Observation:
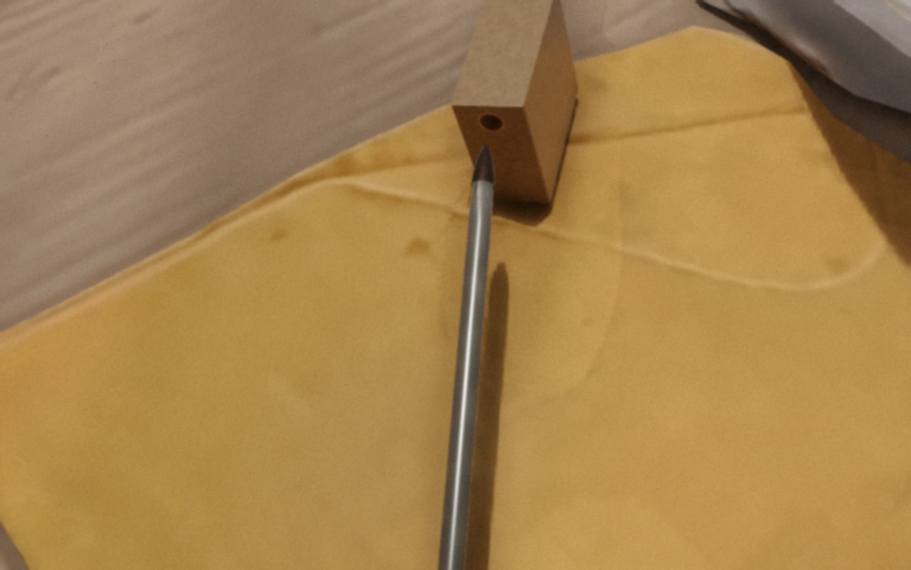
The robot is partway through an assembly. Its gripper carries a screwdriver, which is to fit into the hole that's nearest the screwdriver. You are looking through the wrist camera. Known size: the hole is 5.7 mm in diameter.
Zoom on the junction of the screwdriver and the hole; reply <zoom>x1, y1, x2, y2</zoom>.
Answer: <zoom>330, 20, 580, 270</zoom>
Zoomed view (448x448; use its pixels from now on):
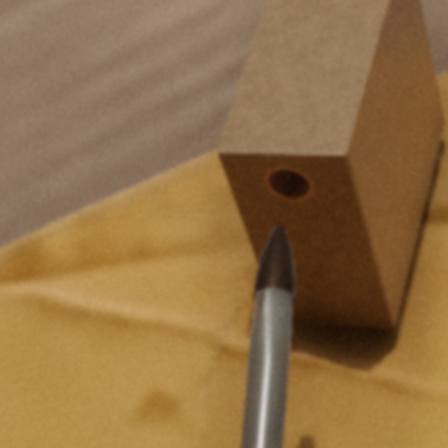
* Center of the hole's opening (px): (289, 183)
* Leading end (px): (279, 227)
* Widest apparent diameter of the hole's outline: 44 px
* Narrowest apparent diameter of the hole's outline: 27 px
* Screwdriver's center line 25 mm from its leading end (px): (264, 408)
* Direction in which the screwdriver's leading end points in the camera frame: [0.08, -0.91, 0.40]
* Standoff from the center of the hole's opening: 12.2 mm
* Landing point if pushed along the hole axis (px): (301, 152)
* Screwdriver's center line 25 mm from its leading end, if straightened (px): (230, 394)

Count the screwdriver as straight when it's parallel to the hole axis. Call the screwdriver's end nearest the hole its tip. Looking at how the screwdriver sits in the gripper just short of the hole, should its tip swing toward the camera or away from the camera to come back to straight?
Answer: Its tip should swing 4° away from the camera.

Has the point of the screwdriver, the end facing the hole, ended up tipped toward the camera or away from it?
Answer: Toward the camera

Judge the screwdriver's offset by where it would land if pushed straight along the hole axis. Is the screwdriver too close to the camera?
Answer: Yes.

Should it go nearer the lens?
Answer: No

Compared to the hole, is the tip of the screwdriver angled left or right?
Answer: Left.

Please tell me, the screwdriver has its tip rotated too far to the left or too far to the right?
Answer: Too far to the left.
